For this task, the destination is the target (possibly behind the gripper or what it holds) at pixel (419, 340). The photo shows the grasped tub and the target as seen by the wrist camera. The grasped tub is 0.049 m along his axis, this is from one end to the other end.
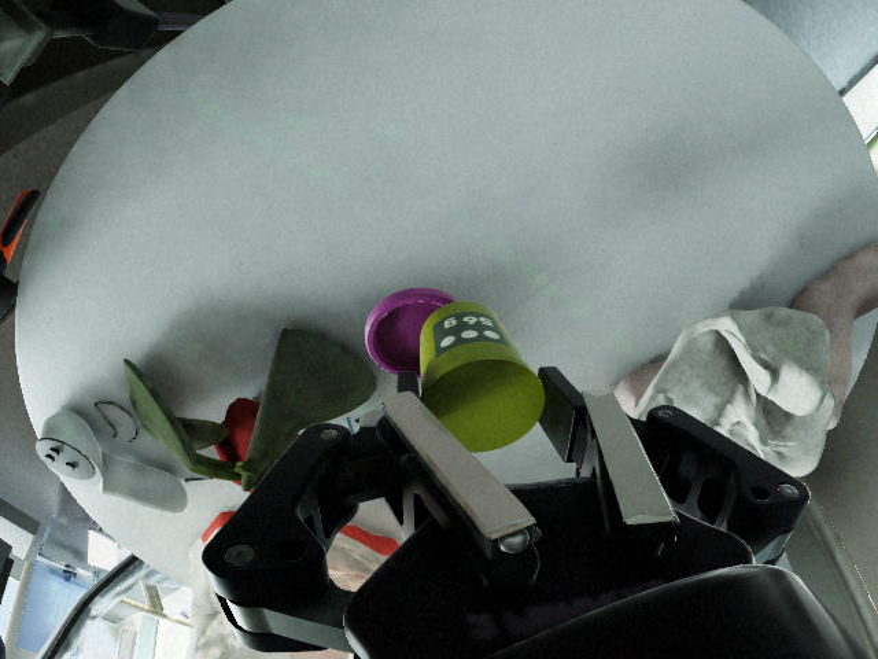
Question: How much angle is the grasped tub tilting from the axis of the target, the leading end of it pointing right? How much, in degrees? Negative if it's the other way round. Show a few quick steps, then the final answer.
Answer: Leading end at (461, 335)
30 mm back along its center line: (470, 377)
If it were straight, that would be at (472, 382)
The difference has a component of 0.7 px left
At about 2.5 px/mm, that's 0.7 / 2.5 = 0.3 mm
Its rear end leans asin(0.3 / 30) = 1° that way, so its leading end points right
Answer: 1

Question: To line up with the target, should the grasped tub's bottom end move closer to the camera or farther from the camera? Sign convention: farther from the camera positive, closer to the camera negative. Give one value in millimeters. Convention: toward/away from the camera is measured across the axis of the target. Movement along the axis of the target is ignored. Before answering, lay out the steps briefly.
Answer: Leading end at (461, 335), target at (419, 340)
Gap along the axis ≈ 3.7 mm
Pushed straight in, it lands at (459, 330)
Its miss has a component of 2.7 px closer to the camera
Scale that way ≈ 1.69 px/mm
Offset = 2.7 / 1.69 = 1.6 mm
Answer: 1.6

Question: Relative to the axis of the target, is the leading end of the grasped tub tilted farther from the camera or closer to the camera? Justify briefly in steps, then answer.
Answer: If it were straight, the grasped tub would be seen about 40° from end-on
It's seen about 35° from end-on
Its rear end leans 40 - 35 = 5° closer to the camera, so its leading end points farther from the camera
Answer: farther
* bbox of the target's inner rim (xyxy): [373, 302, 465, 373]
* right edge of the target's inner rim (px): (465, 332)
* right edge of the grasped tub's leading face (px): (501, 328)
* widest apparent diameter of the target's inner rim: 92 px
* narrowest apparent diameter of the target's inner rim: 71 px
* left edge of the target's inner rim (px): (374, 348)
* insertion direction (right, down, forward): [-0.11, -0.62, 0.78]
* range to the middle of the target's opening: 20.5 cm
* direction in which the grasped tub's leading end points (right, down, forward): [-0.09, -0.54, 0.83]
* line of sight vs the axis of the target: 40 degrees
